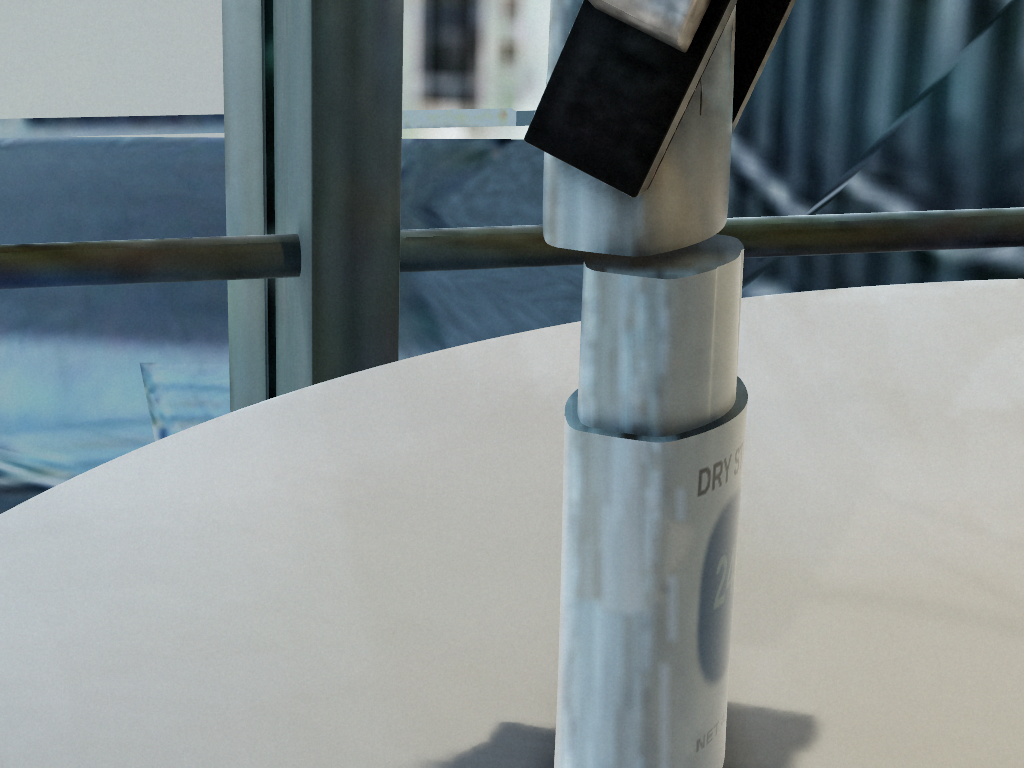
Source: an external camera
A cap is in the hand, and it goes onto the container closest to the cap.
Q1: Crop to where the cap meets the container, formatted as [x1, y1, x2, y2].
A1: [430, 60, 820, 450]
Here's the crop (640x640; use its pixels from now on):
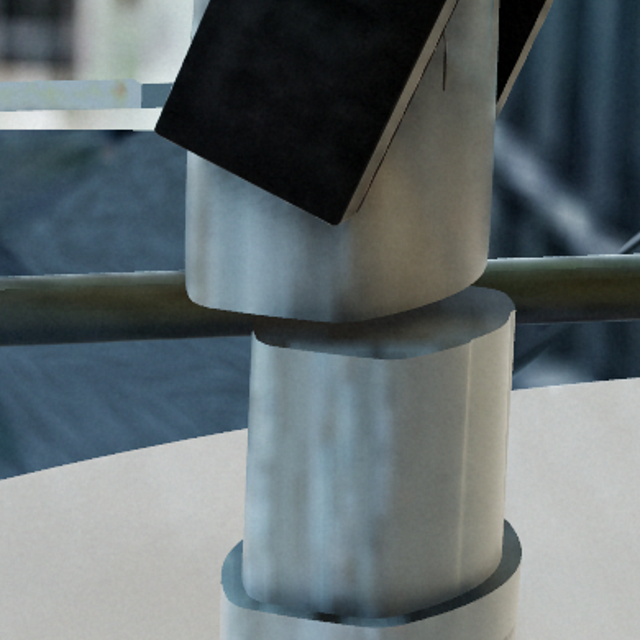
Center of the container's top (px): (386, 312)
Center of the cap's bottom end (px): (339, 269)
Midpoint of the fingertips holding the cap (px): (324, 154)
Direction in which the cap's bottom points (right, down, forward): [-0.02, 0.95, 0.32]
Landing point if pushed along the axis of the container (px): (338, 290)

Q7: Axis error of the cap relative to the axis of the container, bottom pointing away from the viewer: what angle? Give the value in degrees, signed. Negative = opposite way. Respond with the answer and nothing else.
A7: +1

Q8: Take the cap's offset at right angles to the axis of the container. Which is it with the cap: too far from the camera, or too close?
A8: Too far from the camera, 9.6 mm.

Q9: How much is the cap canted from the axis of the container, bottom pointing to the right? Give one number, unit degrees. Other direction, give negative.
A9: 0
